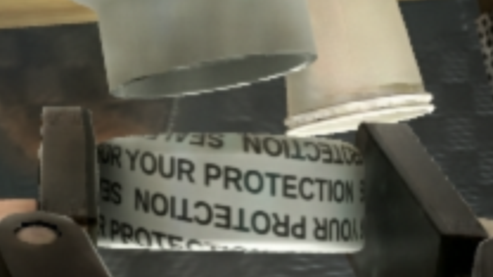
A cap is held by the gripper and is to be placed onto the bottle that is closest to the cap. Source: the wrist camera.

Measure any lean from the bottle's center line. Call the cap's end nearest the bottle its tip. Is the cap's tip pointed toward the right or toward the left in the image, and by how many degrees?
Toward the right, 10°
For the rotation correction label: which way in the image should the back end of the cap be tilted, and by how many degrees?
Right, 10°
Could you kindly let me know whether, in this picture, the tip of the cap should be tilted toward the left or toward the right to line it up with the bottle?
The tip should be tilted toward the left.
